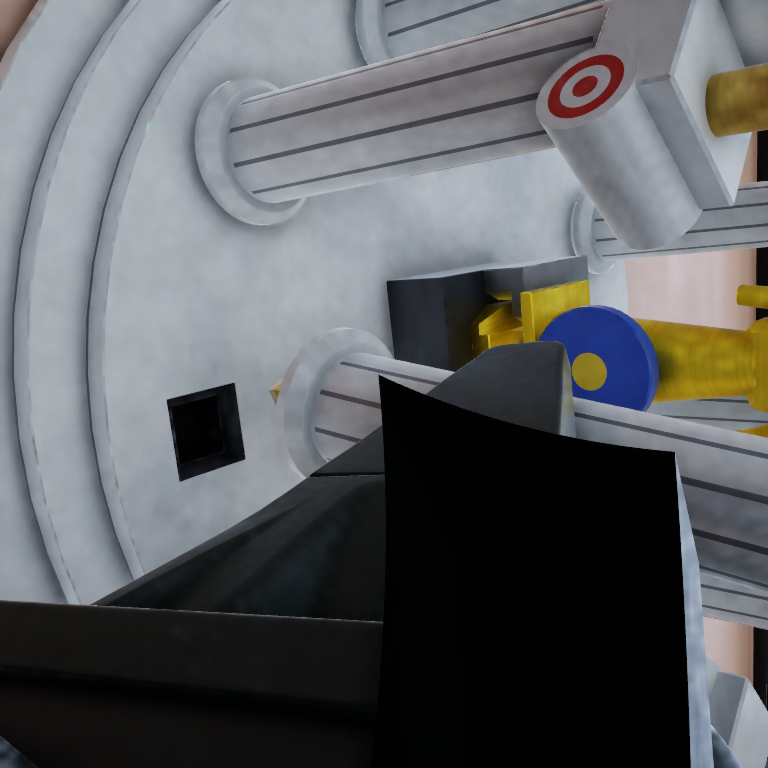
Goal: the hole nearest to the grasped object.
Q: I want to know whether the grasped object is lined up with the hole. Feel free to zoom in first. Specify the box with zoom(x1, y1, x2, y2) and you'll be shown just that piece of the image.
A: zoom(60, 200, 370, 510)
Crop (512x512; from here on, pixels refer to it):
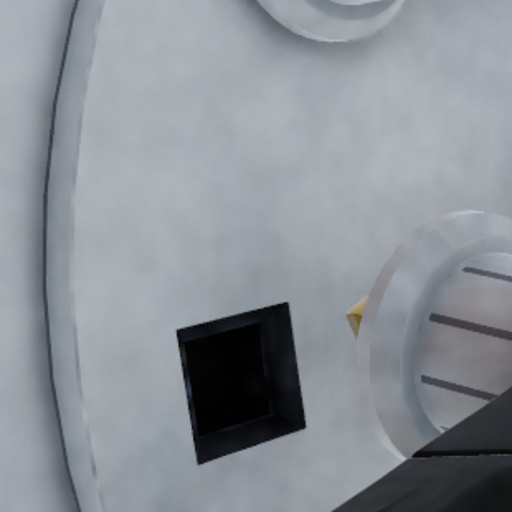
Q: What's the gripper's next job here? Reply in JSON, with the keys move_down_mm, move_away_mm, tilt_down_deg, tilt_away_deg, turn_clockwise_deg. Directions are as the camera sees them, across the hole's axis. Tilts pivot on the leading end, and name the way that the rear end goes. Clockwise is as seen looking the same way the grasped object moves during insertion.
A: {"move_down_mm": 8.1, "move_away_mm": -5.9, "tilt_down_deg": -7, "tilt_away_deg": 0, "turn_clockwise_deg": 23}
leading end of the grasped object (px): (378, 320)
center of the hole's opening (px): (244, 381)
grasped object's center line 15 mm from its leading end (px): (472, 344)
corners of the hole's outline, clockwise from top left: (180, 333), (286, 306), (303, 425), (200, 460)
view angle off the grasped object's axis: 41°
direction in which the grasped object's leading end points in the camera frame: [-0.72, -0.15, 0.68]
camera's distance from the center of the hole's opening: 15.7 cm
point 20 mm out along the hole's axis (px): (360, 396)
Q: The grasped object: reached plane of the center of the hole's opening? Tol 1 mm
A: no
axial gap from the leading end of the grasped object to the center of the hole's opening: 15 mm
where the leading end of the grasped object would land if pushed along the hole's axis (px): (293, 314)
